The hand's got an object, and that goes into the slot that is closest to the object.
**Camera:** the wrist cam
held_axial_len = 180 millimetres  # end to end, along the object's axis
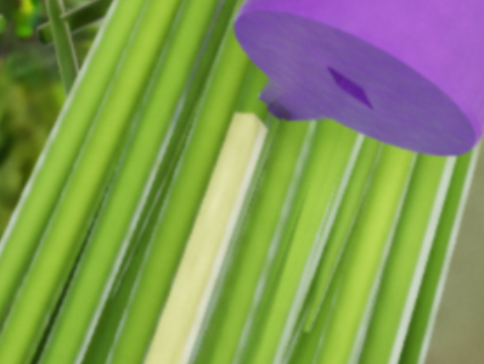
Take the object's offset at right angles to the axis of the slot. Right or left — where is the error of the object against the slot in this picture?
Left
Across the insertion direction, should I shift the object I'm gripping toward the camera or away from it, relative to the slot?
I should shift it toward the camera.
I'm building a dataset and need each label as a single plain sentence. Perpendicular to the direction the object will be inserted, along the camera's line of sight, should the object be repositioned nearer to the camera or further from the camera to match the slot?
It should be repositioned nearer to the camera.
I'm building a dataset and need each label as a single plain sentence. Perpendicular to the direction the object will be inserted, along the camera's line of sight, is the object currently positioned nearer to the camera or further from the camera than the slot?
It is positioned further from the camera.
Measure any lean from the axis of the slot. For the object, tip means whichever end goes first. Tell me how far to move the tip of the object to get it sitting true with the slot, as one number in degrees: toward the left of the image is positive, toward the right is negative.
-8°
